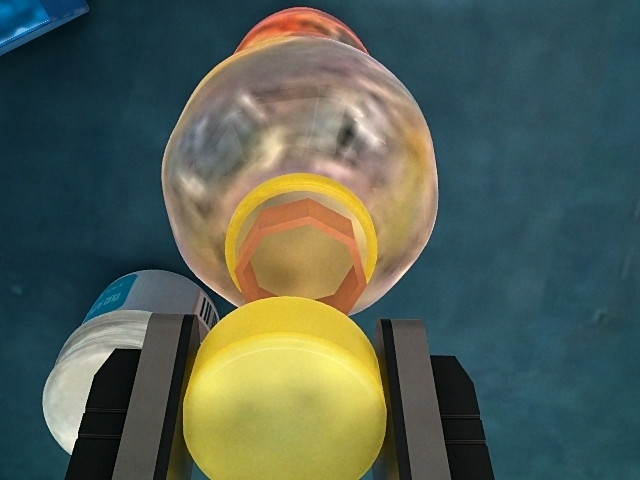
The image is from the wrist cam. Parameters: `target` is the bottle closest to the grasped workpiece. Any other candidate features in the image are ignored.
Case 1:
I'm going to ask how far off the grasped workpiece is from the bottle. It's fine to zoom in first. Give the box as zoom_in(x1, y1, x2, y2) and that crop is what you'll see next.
zoom_in(50, 140, 390, 480)
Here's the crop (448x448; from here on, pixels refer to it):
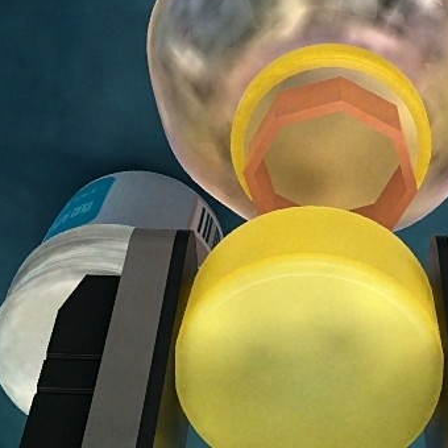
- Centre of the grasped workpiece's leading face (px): (312, 310)
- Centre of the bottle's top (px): (331, 182)
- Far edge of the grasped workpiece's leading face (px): (310, 410)
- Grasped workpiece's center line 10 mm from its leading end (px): (309, 360)
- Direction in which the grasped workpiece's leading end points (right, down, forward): [-0.01, -0.37, 0.93]
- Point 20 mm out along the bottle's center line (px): (331, 256)
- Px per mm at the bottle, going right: 7.3
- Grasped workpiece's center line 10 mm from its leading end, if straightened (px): (310, 361)
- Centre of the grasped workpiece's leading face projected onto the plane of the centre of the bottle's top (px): (315, 232)
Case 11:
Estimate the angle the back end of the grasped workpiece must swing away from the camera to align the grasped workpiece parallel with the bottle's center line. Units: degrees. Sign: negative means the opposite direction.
1
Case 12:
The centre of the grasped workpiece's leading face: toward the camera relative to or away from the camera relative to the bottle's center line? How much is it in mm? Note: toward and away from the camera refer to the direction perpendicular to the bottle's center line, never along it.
7.8 mm away
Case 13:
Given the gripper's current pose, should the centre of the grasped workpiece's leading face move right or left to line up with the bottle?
Right
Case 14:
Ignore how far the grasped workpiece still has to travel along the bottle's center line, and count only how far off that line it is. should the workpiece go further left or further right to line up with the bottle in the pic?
further right
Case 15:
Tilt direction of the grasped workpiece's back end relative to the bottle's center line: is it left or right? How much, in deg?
1 degree left
